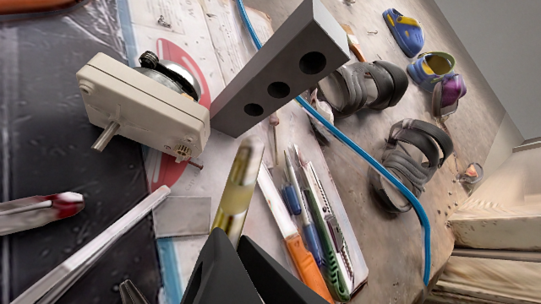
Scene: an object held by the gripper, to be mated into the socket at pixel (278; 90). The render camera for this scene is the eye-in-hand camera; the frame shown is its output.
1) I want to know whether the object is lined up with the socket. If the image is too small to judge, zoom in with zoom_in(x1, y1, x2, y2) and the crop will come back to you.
zoom_in(110, 10, 360, 260)
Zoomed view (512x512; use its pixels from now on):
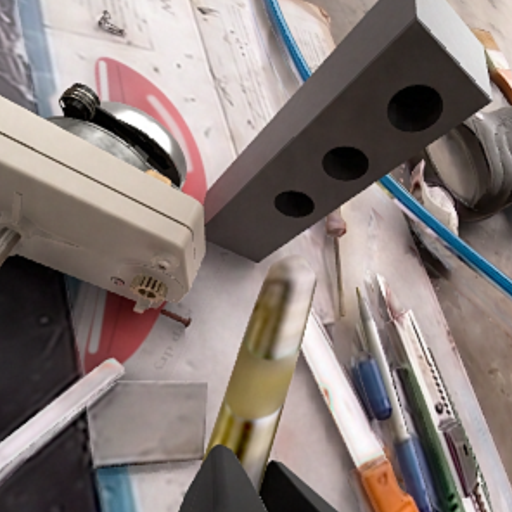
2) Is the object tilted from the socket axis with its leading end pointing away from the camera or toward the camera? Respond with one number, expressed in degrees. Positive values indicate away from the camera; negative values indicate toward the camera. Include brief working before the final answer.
If it were straight, the object would be seen about 59° from end-on
It's seen about 61° from end-on
Its rear end leans 61 - 59 = 2° away from the camera, so its leading end points toward the camera
Final answer: -2
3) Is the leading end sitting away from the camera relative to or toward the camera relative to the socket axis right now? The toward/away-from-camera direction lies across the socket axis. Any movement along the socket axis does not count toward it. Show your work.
Leading end at (297, 259), socket at (345, 164)
Gap along the axis ≈ 43.9 mm
Pushed straight in, it lands at (311, 146)
Its miss has a component of 14.3 px toward the camera
Scale that way ≈ 2.24 px/mm
Offset = 14.3 / 2.24 = 6.4 mm
Final answer: toward
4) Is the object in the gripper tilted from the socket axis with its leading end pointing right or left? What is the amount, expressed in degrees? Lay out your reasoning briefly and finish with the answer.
Leading end at (297, 259)
30 mm back along its center line: (266, 361)
If it were straight, that would be at (285, 363)
The difference has a component of 18.8 px left
At about 4.07 px/mm, that's 18.8 / 4.07 = 4.6 mm
Its rear end leans asin(4.6 / 30) = 9° that way, so its leading end points right
Final answer: right, 9 degrees
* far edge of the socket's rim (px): (343, 180)
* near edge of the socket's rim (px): (348, 146)
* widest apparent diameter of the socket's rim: 47 px
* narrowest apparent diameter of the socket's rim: 34 px
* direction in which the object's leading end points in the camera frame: [0.22, -0.87, 0.44]
